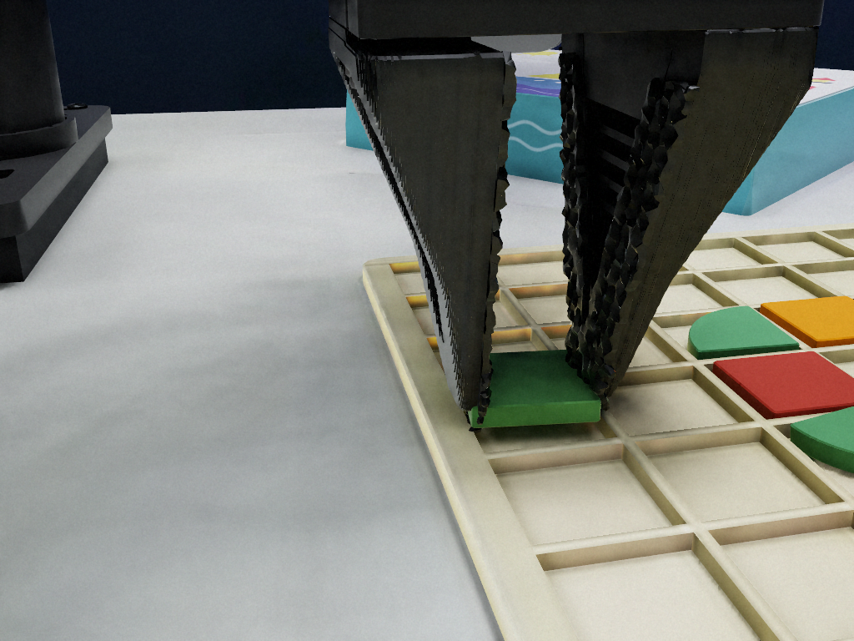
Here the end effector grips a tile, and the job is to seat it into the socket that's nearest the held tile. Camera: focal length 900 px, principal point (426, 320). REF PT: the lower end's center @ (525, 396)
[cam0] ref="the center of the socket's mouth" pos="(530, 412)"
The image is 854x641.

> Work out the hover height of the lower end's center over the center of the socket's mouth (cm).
0.14 cm

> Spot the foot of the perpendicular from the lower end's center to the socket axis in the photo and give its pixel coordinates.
(531, 406)

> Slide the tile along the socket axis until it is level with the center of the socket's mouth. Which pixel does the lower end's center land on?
(524, 402)

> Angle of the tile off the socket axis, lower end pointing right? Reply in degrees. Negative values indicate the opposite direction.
0.6

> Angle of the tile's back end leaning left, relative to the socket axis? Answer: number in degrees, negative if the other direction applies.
0.6

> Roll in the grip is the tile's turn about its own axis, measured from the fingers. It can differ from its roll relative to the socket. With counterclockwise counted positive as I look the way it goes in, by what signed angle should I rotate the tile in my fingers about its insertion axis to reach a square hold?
5.4°

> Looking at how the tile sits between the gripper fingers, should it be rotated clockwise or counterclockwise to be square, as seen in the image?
Counterclockwise

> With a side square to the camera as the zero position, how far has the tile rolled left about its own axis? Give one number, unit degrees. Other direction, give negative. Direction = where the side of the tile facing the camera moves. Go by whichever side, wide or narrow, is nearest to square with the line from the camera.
-10.7

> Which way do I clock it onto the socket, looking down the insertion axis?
Counterclockwise

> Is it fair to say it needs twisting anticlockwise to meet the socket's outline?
Yes

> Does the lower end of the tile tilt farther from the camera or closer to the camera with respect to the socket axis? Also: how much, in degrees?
Closer, 0.3 degrees

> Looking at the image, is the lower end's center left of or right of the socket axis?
Left

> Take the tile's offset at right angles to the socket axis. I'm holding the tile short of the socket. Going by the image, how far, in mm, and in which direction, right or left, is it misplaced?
1.4 mm, left

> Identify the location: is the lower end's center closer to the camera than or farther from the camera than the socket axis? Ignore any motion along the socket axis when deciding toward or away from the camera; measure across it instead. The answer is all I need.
Farther

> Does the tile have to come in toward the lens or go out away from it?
in
